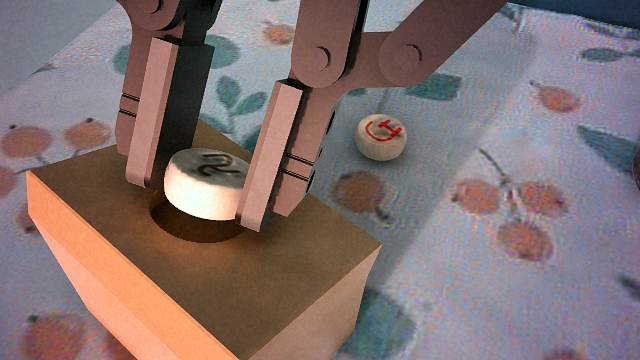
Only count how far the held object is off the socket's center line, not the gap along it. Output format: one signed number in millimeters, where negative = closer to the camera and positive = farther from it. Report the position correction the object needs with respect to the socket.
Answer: -1
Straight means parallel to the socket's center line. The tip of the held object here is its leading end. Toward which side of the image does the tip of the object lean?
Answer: Left
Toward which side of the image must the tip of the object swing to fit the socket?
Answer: Right
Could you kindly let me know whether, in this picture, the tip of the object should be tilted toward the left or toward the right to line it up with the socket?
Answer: The tip should be tilted toward the right.
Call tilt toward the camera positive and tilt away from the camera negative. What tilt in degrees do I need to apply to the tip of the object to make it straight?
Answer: -10°
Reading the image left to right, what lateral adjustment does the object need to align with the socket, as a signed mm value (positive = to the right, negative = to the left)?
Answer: -1 mm
